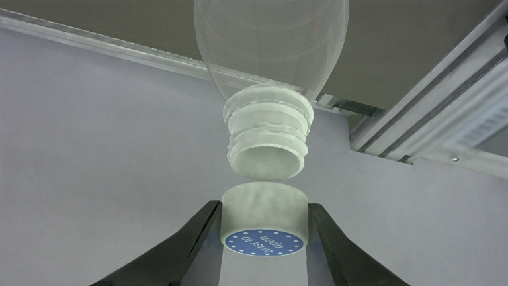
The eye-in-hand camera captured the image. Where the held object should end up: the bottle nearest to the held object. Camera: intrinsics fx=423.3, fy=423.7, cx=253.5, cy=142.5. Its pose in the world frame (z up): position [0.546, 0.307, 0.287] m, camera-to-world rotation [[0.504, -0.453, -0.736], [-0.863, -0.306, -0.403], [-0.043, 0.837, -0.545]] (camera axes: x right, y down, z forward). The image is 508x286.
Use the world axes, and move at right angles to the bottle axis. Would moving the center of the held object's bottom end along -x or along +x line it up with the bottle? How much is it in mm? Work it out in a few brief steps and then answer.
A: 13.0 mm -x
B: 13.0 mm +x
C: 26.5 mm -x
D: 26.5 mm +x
Move right ≈ 0.2 mm, along [0.51, -0.86, 0.00]
Move to the far side ≈ -15.0 mm, along [-0.86, -0.51, 0.00]
x: 0.2 × 0.51 + -15.0 × -0.86 = 13.0 mm
Answer: B
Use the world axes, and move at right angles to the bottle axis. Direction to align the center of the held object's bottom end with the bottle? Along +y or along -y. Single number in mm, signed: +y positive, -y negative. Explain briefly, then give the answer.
Move right ≈ 0.2 mm, along [0.51, -0.86, 0.00]
Move to the far side ≈ -15.0 mm, along [-0.86, -0.51, 0.00]
y: 0.2 × -0.86 + -15.0 × -0.51 = 7.5 mm
Answer: 7.5
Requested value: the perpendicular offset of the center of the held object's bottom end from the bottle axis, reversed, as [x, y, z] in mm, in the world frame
[13.0, 7.5, 0.0]
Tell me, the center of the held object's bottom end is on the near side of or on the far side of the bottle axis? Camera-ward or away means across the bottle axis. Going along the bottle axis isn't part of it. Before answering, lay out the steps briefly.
Leading end at x=265, y=201, bottle at x=266, y=164
Gap along the axis ≈ 6.2 mm
Pushed straight on, it lands at x=265, y=185
Its miss has a component of 20.8 px to the far side
Scale that way ≈ 1.39 px/mm
Offset = 20.8 / 1.39 = 15.0 mm
Answer: Far side
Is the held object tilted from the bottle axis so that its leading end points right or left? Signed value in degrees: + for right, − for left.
0
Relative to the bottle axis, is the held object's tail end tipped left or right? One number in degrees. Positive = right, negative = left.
0
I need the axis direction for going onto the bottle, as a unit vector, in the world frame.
[0.00, 0.00, -1.00]
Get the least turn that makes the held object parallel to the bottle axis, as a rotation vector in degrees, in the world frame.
[-1, 0, 0]
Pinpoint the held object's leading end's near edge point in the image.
x=265, y=181
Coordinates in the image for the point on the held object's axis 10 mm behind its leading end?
x=264, y=228
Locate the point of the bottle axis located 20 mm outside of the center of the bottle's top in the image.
x=265, y=221
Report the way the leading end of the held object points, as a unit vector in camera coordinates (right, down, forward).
[0.04, -0.84, 0.54]
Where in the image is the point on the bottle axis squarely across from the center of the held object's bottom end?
x=266, y=181
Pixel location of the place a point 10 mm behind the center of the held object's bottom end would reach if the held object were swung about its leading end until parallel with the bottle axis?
x=264, y=228
